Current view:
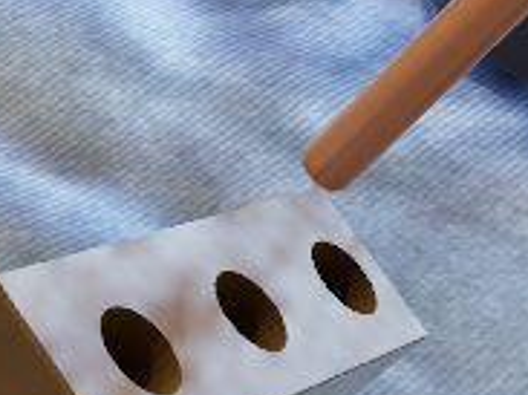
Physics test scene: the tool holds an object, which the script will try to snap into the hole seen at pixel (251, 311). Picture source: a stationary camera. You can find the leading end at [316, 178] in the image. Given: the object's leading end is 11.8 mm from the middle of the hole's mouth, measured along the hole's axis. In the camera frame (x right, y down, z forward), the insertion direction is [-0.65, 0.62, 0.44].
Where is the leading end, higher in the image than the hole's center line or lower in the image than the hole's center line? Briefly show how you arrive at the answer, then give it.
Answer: Leading end at [316, 178], hole at [251, 311]
Gap along the axis ≈ 11.8 mm
Pushed straight in, it lands at [235, 248]
Its miss has a component of 57.9 px toward the top of the picture
Scale that way ≈ 10.13 px/mm
Offset = 57.9 / 10.13 = 5.7 mm
Answer: higher
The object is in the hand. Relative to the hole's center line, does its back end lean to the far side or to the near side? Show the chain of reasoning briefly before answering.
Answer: Leading end at [316, 178]
20 mm back along its center line: [459, 37]
If it were straight, that would be at [461, 51]
The difference has a component of 9.8 px to the far side
At about 3.55 px/mm, that's 9.8 / 3.55 = 2.8 mm
Its back end leans asin(2.8 / 20) = 8° that way, so its leading end points to the near side
Answer: far side
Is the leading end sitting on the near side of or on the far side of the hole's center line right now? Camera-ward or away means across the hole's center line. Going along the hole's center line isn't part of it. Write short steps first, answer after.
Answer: Leading end at [316, 178], hole at [251, 311]
Gap along the axis ≈ 11.8 mm
Pushed straight in, it lands at [235, 248]
Its miss has a component of 28.9 px to the far side
Scale that way ≈ 4.69 px/mm
Offset = 28.9 / 4.69 = 6.2 mm
Answer: far side
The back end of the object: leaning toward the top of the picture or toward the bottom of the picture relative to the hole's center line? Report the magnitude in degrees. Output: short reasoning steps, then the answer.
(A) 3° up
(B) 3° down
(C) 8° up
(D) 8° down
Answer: Leading end at [316, 178]
20 mm back along its center line: [459, 37]
If it were straight, that would be at [461, 51]
The difference has a component of 13.0 px toward the top of the picture
At about 10.57 px/mm, that's 13.0 / 10.57 = 1.2 mm
Its back end leans asin(1.2 / 20) = 3° that way, so its leading end points toward the bottom of the picture
Answer: A
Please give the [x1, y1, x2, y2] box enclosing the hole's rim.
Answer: [214, 270, 287, 352]
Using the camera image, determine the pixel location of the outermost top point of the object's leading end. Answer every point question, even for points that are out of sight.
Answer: [296, 157]
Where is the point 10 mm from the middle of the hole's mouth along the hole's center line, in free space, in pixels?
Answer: [321, 251]
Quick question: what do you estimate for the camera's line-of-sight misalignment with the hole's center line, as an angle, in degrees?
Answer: 62°
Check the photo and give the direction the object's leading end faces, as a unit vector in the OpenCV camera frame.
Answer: [-0.66, 0.69, 0.30]
